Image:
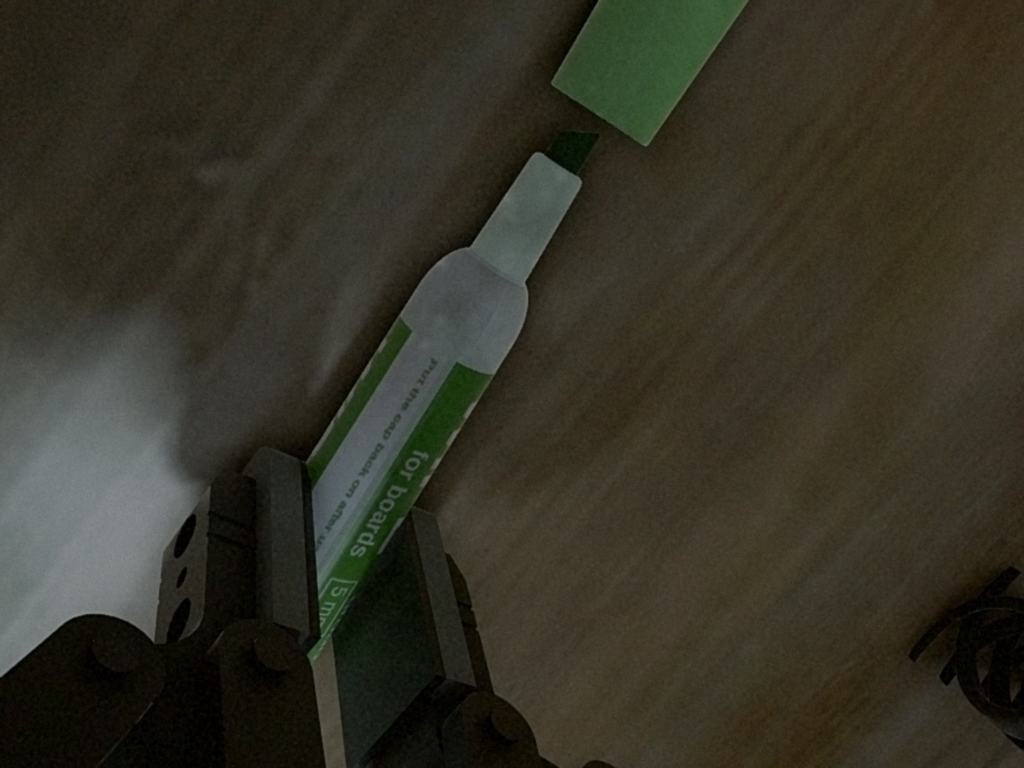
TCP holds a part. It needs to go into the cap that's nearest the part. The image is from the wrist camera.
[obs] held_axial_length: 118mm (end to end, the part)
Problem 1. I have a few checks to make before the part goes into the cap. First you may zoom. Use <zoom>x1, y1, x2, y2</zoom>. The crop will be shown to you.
<zoom>410, 30, 700, 320</zoom>
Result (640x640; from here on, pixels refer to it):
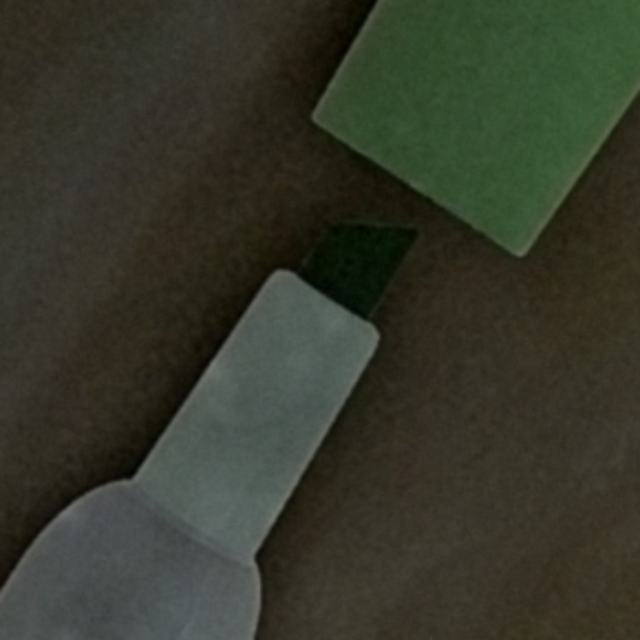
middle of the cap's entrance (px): (416, 188)
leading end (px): (399, 216)
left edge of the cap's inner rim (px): (324, 128)
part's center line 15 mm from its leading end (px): (271, 420)
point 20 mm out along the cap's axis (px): (242, 462)
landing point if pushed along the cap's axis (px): (417, 189)

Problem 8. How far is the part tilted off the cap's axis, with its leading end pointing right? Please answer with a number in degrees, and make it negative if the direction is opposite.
0

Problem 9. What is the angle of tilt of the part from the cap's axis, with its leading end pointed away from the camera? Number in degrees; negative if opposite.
1
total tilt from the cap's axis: 1°
